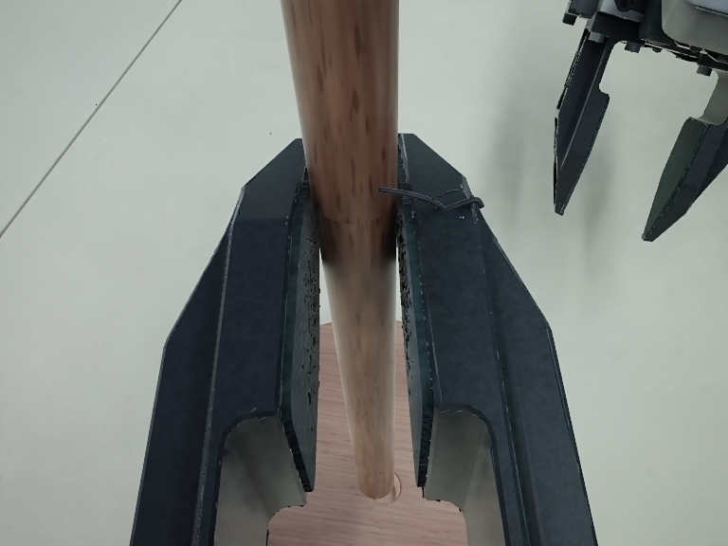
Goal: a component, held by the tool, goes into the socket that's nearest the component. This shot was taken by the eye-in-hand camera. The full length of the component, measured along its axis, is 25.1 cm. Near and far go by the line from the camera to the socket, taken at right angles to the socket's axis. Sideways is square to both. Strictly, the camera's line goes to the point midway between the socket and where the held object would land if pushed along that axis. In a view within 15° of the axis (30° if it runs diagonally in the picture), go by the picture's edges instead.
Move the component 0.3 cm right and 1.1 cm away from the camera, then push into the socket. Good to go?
No. Swing the component's back end 7° right and 6° away from the camera, pivoting on its lower end. Then make that move, and push it straight in.
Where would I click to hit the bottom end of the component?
(375, 480)
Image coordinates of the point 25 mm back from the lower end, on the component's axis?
(374, 458)
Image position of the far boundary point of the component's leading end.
(384, 464)
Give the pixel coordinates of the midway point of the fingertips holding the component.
(354, 145)
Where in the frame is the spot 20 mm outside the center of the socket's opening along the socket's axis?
(392, 469)
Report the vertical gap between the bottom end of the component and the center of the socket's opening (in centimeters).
3.5
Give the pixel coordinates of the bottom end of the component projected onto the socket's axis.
(399, 455)
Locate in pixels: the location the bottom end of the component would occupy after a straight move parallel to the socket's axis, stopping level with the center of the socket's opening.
(362, 508)
